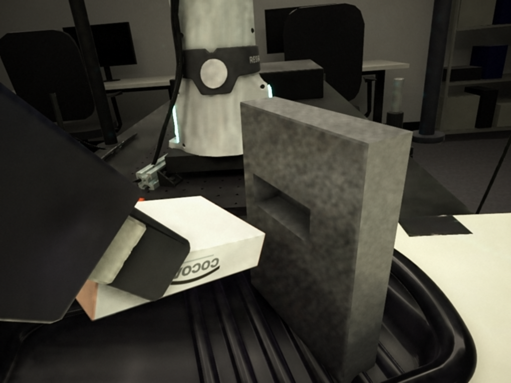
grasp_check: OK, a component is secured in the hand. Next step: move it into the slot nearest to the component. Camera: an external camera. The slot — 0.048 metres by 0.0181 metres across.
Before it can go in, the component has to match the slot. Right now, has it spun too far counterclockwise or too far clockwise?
clockwise

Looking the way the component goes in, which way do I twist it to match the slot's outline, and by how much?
Counterclockwise, 2.0°

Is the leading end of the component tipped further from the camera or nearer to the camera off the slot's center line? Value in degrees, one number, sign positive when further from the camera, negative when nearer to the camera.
22.9

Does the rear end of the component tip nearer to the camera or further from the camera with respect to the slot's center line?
Nearer

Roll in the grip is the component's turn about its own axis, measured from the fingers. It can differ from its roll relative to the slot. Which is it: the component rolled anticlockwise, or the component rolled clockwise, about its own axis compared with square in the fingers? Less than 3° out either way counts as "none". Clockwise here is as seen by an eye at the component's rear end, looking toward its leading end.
Clockwise

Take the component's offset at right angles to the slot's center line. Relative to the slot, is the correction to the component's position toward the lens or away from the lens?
Toward the lens

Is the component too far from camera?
Yes

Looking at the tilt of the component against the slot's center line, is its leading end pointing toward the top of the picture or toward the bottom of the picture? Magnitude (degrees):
5.9° down

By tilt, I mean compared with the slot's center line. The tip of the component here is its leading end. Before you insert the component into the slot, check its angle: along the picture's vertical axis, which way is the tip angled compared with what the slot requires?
Down

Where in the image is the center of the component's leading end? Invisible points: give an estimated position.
(227, 228)

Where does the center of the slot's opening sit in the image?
(278, 205)

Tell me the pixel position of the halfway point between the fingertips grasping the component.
(136, 245)

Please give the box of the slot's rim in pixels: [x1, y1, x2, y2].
[253, 173, 310, 245]

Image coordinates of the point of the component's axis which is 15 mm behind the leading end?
(202, 233)

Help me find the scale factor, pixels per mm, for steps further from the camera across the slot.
1.0

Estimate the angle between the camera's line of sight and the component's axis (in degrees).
47.7

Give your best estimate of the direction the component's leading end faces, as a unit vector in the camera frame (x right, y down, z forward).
[0.67, -0.06, 0.74]

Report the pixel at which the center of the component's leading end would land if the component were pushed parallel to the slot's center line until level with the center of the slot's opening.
(270, 213)

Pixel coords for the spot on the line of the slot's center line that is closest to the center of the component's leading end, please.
(233, 220)
